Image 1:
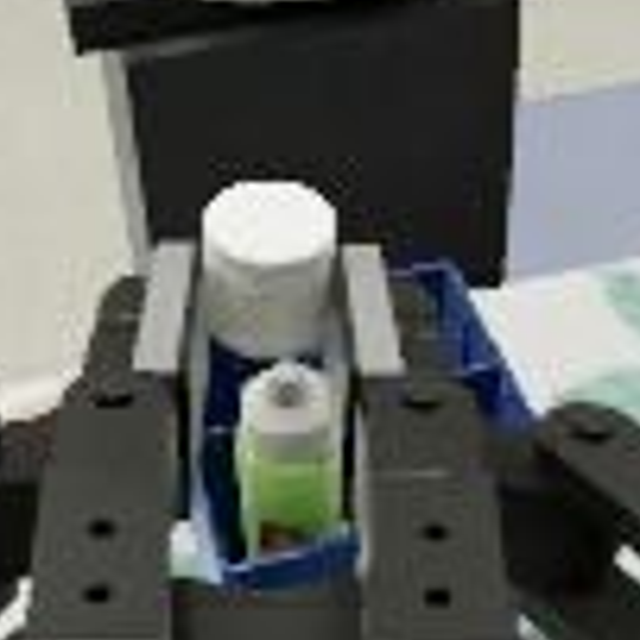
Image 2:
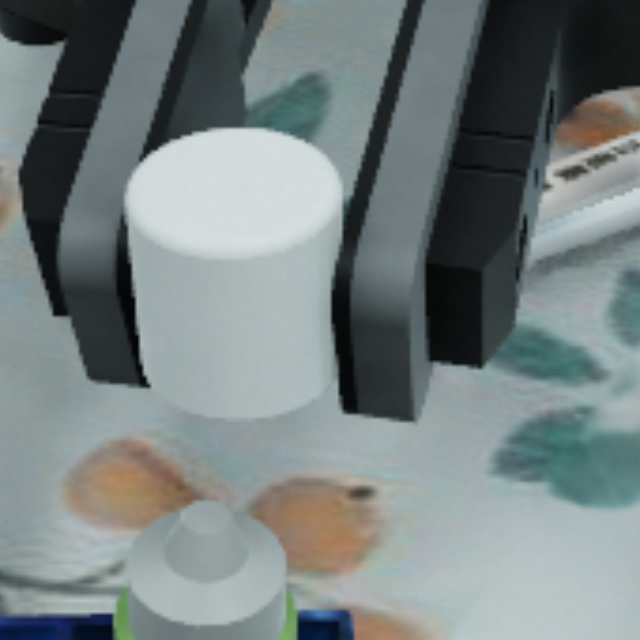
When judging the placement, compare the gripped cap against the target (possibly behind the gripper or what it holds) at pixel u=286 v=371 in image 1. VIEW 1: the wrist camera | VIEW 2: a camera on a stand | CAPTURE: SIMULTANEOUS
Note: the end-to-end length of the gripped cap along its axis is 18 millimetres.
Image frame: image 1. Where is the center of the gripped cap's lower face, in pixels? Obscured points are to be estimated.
(267, 316)
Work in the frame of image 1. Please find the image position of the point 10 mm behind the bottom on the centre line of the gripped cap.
(269, 264)
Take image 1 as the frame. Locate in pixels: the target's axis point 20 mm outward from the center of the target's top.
(280, 272)
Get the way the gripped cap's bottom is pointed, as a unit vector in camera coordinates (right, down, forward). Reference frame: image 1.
[-0.01, 0.73, 0.69]
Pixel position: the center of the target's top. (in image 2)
(206, 517)
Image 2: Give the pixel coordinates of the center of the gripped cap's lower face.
(243, 356)
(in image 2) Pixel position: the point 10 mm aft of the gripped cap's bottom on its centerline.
(237, 264)
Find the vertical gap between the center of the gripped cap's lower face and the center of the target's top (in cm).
1.60
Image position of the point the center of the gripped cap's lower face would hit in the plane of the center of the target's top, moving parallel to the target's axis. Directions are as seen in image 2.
(240, 484)
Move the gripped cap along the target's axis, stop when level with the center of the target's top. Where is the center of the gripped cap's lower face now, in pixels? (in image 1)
(273, 394)
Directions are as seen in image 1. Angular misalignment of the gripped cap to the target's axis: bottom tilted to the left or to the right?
Left
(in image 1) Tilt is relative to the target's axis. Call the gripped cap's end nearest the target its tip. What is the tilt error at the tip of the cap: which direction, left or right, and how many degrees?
Left, 4°
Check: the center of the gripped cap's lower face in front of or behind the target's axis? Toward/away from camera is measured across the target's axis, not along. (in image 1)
In front
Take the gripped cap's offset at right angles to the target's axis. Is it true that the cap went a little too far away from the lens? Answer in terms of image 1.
No
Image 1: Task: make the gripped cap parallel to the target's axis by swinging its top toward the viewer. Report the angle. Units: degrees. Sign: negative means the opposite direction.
-1
